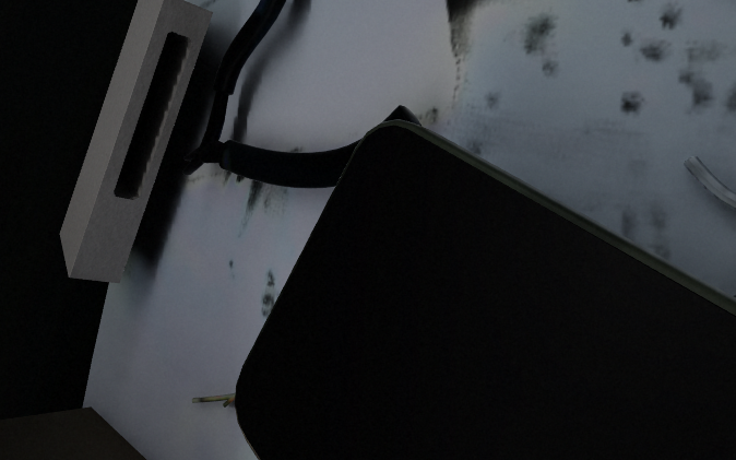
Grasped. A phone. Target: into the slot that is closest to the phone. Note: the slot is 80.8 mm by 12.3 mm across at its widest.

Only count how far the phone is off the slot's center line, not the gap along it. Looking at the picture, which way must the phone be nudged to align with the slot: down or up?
Up
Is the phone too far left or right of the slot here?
right
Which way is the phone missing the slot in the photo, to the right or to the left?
It's missing it to the right.
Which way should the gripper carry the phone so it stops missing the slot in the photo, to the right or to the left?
It should carry it to the left.
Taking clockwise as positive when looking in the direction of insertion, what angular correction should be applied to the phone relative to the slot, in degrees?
-2.7°
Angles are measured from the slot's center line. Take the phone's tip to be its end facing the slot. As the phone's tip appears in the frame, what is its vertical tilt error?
Tip tilted up
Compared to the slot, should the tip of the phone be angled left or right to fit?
Right.
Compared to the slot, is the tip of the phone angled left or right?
Left.
